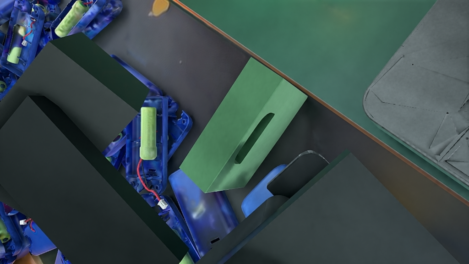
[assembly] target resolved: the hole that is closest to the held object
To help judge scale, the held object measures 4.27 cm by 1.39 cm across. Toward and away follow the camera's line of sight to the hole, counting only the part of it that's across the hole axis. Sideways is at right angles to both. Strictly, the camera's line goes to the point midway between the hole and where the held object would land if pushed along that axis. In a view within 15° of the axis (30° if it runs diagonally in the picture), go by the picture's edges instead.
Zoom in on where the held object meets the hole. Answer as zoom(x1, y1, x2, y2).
zoom(130, 80, 310, 260)
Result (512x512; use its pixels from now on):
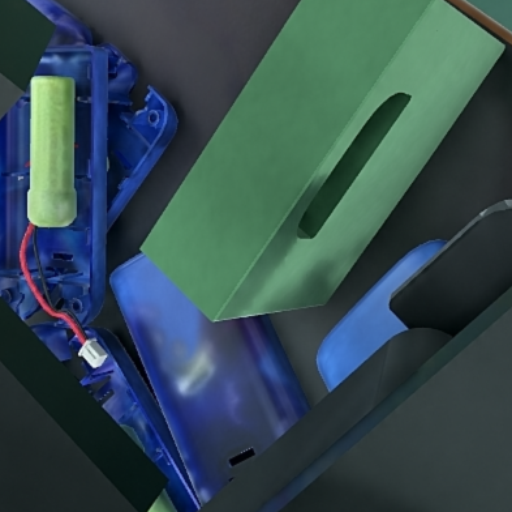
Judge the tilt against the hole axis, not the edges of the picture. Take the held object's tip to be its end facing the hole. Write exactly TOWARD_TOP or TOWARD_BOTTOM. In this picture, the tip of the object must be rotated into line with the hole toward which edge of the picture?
TOWARD_BOTTOM
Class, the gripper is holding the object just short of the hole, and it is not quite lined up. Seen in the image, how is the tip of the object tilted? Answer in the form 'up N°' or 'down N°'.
up 13°
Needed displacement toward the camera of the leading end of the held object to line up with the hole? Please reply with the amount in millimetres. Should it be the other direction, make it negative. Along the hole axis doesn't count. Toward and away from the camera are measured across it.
-5
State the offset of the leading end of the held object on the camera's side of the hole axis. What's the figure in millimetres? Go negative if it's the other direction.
5
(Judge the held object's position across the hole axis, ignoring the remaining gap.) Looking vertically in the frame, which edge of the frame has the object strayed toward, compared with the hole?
The bottom edge
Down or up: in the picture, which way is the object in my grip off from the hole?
down
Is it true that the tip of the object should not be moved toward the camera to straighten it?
No
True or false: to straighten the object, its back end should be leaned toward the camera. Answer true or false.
false
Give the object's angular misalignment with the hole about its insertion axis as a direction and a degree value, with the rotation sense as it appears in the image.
clockwise 2 deg
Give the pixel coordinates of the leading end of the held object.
(378, 300)
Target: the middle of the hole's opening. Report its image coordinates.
(349, 166)
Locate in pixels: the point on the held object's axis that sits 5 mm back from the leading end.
(388, 316)
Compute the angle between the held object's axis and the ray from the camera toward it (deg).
54°
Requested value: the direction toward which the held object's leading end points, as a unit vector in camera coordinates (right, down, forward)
[-0.36, -0.58, 0.73]
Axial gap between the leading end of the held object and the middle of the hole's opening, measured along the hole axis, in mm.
28 mm
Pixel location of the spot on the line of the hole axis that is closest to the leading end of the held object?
(437, 238)
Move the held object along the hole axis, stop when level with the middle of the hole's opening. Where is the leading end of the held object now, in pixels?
(292, 223)
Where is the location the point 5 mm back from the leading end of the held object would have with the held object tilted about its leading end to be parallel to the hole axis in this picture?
(395, 314)
